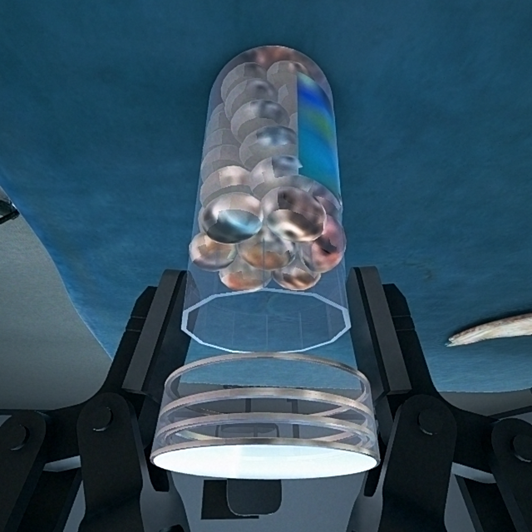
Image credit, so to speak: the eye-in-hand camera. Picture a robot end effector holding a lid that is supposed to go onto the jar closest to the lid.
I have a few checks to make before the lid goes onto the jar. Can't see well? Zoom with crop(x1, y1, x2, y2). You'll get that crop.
crop(110, 200, 420, 510)
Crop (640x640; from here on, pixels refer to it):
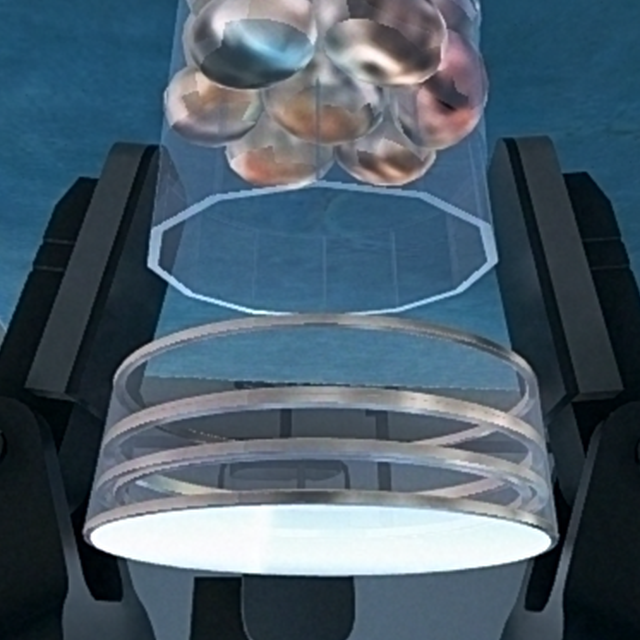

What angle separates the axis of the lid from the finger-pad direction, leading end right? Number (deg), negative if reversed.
-1

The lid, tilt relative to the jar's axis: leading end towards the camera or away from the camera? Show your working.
If it were straight, the lid would be seen about 78° from end-on
It's seen about 73° from end-on
Its tail end leans 78 - 73 = 5° towards the camera, so its leading end points away from the camera
=> Away

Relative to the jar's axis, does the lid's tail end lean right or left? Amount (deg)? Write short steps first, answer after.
Leading end at (325, 395)
10 mm back along its center line: (325, 476)
If it were straight, that would be at (326, 478)
The difference has a component of 1.0 px left
At about 7.96 px/mm, that's 1.0 / 7.96 = 0.1 mm
Its tail end leans asin(0.1 / 10) = 1° that way, so its leading end points right
=> Left, 1°

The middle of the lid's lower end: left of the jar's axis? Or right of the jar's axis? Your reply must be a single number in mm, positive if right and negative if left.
0.3

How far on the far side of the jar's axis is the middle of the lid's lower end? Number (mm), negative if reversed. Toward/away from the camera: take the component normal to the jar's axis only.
4.9
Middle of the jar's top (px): (322, 263)
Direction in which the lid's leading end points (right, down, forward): [0.01, -0.79, 0.61]
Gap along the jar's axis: 16.7 mm
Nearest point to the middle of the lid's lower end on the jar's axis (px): (323, 387)
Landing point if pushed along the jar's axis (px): (324, 276)
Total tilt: 5°
